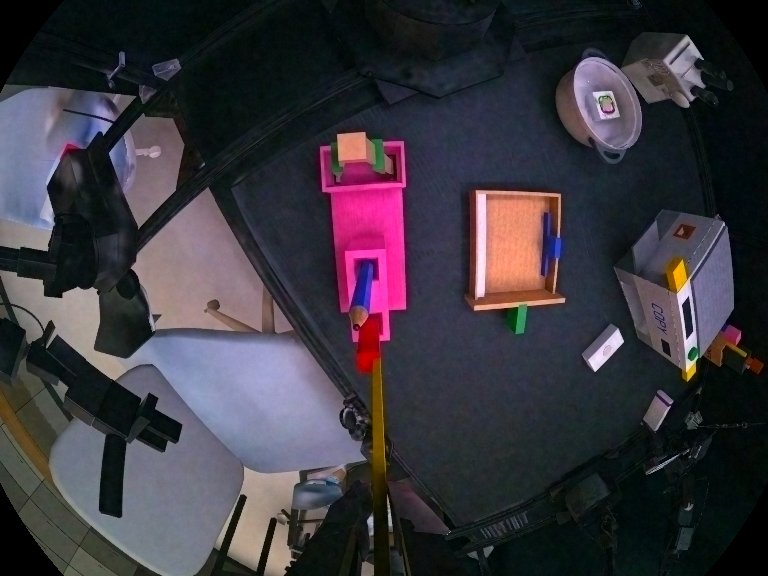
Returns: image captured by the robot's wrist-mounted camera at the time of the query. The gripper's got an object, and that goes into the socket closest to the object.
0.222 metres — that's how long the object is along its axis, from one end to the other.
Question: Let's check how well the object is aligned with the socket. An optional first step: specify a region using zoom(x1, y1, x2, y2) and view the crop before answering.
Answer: zoom(320, 270, 420, 370)
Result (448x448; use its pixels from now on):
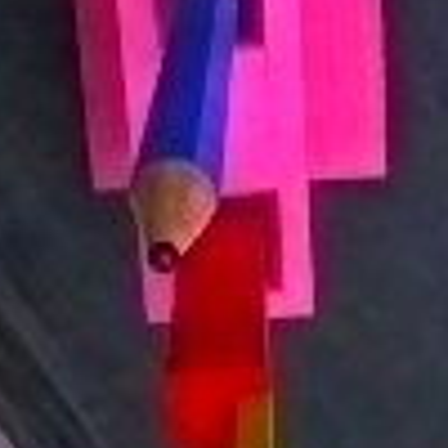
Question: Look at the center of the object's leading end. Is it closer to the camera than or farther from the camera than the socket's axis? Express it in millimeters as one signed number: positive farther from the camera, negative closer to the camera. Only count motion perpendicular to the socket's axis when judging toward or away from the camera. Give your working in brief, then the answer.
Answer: Leading end at (224, 253), socket at (224, 244)
Gap along the axis ≈ 11.6 mm
Pushed straight in, it lands at (226, 229)
Its miss has a component of 15.2 px closer to the camera
Scale that way ≈ 4.59 px/mm
Offset = 15.2 / 4.59 = 3.3 mm
=> -3.3
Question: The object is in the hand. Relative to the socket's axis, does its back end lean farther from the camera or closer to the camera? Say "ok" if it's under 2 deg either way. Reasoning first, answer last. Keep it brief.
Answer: Leading end at (224, 253)
50 mm back along its center line: (221, 382)
If it were straight, that would be at (215, 389)
The difference has a component of 6.9 px closer to the camera
At about 5.48 px/mm, that's 6.9 / 5.48 = 1.3 mm
Its back end leans asin(1.3 / 50) = 1° that way, so its leading end points farther from the camera
=> ok
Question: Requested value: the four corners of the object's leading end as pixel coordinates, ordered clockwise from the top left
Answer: (181, 220), (260, 214), (266, 286), (188, 292)
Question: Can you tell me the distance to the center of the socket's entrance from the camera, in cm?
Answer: 26.5 cm
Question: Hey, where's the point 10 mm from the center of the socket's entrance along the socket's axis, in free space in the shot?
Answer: (223, 265)
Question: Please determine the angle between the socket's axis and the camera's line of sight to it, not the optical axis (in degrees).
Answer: 25
